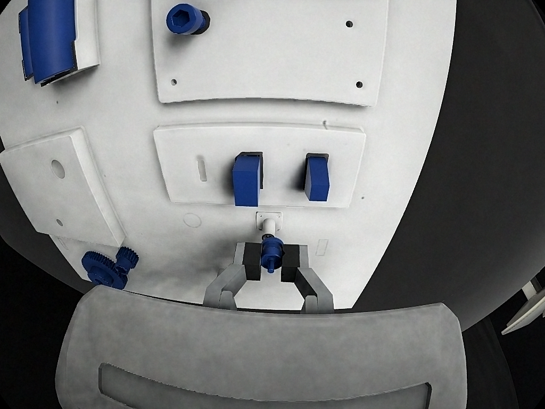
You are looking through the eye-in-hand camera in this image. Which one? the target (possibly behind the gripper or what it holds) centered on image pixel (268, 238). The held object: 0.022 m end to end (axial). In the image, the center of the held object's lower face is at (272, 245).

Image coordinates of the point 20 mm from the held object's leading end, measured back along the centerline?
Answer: (270, 268)

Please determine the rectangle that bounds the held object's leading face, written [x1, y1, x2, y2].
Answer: [260, 236, 284, 254]

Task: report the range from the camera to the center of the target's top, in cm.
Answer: 14.8 cm

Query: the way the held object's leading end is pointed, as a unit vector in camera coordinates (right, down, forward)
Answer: [0.04, -0.51, 0.86]

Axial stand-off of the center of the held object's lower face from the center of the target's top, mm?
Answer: 5.9 mm

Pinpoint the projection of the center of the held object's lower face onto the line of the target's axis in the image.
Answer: (267, 245)

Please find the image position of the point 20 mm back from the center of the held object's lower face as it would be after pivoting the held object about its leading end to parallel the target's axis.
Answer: (271, 271)

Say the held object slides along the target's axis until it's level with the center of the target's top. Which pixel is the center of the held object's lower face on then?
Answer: (272, 238)

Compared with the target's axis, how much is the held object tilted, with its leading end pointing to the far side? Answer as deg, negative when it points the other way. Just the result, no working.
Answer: 7
